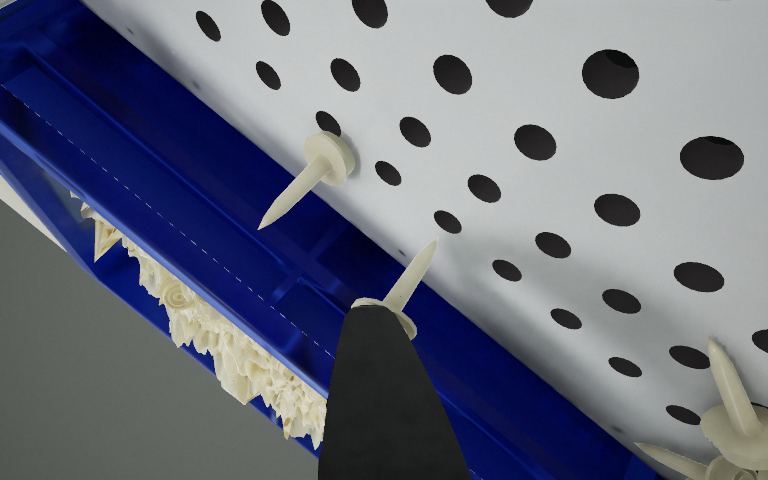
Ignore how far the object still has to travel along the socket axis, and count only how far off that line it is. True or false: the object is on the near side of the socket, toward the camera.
True

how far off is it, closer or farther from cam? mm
closer, 1.5 mm

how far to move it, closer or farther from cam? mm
farther, 1.5 mm

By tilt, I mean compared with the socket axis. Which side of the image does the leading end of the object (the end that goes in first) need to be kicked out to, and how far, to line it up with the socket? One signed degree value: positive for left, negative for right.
-2°

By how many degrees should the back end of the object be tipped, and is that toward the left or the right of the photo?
2°, toward the left.
